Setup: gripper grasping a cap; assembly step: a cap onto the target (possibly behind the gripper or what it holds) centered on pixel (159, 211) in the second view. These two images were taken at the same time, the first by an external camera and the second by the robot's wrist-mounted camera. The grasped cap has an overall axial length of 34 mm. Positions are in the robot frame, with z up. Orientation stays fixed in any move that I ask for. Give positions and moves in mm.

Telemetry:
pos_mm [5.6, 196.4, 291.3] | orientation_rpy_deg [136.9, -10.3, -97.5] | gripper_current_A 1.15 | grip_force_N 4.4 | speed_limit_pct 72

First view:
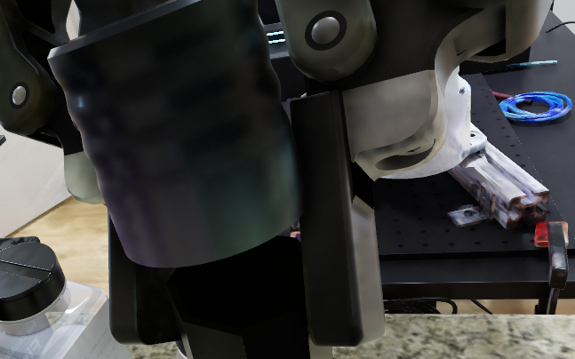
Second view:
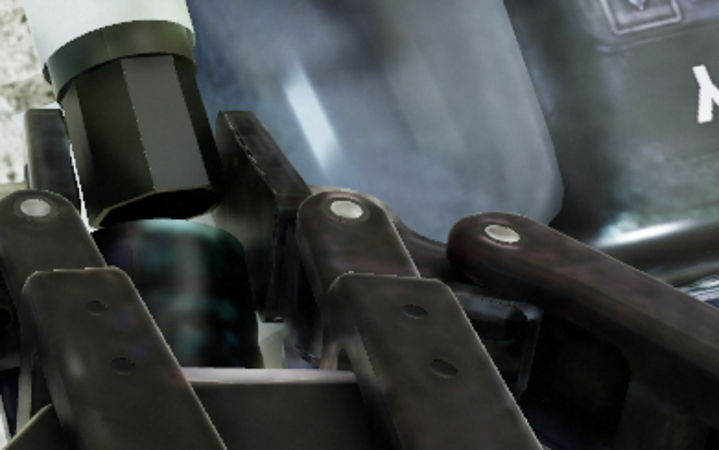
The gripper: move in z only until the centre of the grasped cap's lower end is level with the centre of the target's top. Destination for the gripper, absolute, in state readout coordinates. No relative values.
[5.6, 196.4, 282.1]
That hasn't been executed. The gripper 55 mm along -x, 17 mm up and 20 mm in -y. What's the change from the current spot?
[-55.0, -20.0, 17.0]
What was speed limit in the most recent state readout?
72%
